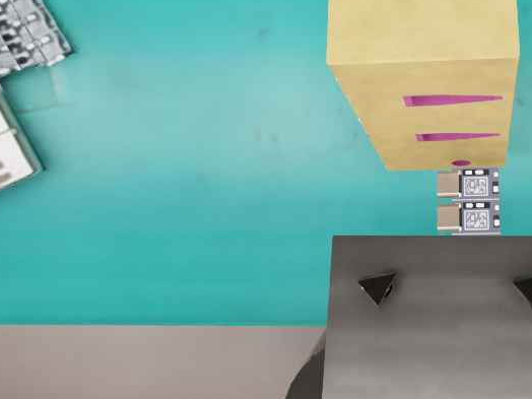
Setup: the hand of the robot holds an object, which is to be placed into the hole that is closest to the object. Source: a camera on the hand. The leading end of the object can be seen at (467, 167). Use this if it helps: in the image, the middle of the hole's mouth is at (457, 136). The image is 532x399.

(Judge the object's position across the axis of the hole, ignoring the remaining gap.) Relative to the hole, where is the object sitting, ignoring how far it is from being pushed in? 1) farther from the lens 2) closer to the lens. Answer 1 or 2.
2
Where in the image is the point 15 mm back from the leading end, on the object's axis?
(469, 213)
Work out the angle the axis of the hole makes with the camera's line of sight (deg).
70 degrees
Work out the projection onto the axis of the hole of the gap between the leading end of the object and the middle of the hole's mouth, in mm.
11 mm
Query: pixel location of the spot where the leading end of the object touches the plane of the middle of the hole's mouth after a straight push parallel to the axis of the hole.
(466, 134)
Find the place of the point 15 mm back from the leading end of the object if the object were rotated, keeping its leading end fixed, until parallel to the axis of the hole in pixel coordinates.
(469, 213)
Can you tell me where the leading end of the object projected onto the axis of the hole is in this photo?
(458, 169)
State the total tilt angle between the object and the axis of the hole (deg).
0 degrees
